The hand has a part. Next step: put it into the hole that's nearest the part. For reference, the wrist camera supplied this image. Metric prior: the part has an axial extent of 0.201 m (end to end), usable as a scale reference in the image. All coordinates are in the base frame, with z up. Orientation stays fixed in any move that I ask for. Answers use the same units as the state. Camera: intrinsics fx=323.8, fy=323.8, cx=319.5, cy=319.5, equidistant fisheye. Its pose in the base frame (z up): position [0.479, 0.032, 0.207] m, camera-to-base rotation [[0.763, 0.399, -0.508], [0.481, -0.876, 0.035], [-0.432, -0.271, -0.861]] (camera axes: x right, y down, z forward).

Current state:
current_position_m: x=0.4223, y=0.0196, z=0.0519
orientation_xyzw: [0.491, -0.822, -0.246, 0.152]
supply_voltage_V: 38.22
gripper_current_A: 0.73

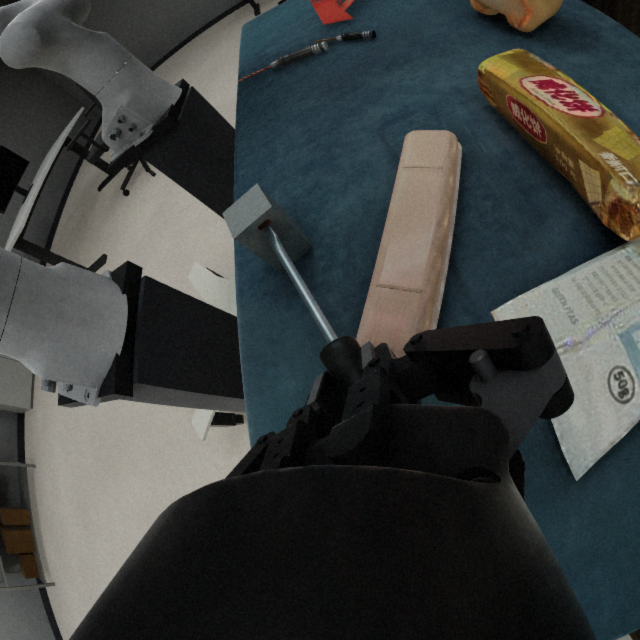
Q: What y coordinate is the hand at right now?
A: 0.0196 m
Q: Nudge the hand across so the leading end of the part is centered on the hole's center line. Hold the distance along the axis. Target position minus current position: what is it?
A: x=0.0002, y=0.0004, z=0.0025
